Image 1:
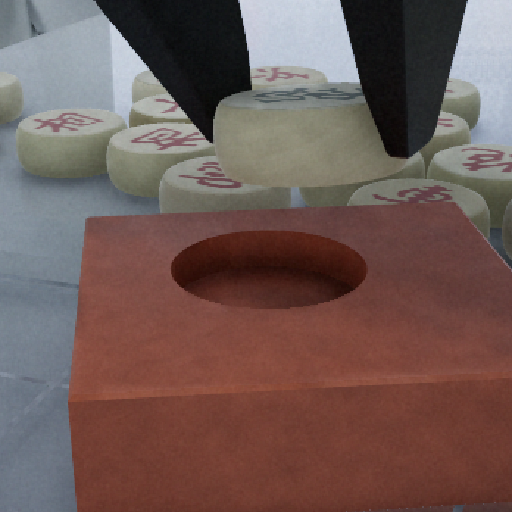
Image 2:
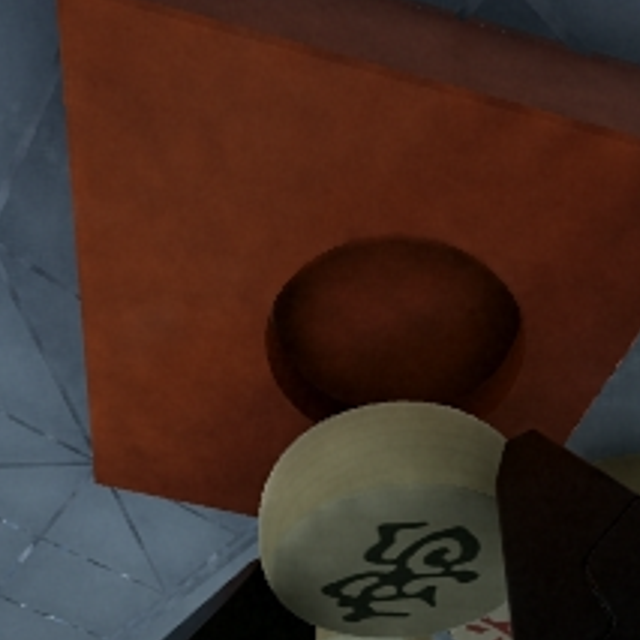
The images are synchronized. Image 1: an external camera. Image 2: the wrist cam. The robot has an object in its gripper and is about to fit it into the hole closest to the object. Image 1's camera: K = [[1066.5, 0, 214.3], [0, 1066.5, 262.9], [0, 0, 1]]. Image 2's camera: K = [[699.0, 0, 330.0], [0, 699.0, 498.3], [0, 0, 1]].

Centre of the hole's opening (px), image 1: [268, 266]
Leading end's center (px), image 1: [314, 167]
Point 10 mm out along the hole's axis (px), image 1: [268, 217]
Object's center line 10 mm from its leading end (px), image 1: [311, 113]
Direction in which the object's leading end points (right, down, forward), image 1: [0.07, 0.96, 0.28]
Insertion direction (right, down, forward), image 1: [0.02, 0.92, 0.40]
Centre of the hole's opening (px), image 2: [392, 355]
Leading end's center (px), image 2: [392, 493]
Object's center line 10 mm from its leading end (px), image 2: [399, 551]
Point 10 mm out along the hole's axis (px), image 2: [389, 401]
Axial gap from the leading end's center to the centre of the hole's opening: 18.3 mm
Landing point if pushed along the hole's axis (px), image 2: [397, 404]
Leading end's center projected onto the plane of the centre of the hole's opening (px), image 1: [312, 257]

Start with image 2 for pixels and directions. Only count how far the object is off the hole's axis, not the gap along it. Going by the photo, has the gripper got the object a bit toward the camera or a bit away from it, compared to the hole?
A bit away from the camera, 9.5 mm.

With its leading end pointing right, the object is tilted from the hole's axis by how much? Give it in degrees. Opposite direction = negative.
-7

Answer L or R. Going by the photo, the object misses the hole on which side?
R

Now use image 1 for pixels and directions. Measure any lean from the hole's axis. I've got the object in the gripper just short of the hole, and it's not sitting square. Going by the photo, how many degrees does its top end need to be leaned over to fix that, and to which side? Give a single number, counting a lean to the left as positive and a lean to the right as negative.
-3°

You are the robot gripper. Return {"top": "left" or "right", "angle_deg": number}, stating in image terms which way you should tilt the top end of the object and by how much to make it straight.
{"top": "right", "angle_deg": 3}
